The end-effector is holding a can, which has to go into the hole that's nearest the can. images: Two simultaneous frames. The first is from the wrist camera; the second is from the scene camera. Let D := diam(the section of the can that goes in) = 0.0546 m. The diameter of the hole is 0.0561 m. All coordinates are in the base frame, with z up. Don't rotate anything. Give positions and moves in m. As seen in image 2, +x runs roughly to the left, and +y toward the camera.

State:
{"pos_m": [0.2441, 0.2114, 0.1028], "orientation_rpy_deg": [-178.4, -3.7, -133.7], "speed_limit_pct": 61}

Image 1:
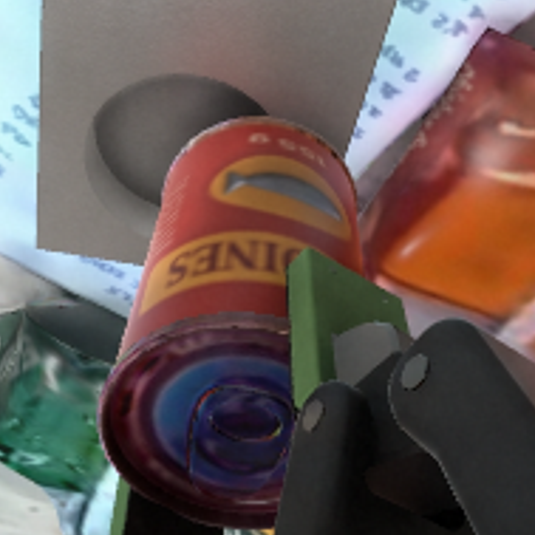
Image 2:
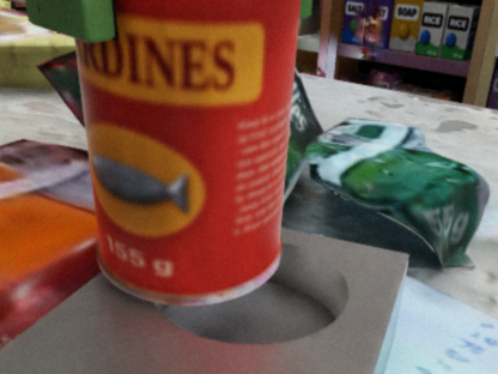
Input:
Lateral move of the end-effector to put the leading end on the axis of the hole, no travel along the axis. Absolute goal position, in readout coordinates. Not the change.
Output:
[0.2253, 0.2249, 0.1028]

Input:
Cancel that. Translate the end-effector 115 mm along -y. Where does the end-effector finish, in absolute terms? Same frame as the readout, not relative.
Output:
[0.2441, 0.0964, 0.1028]
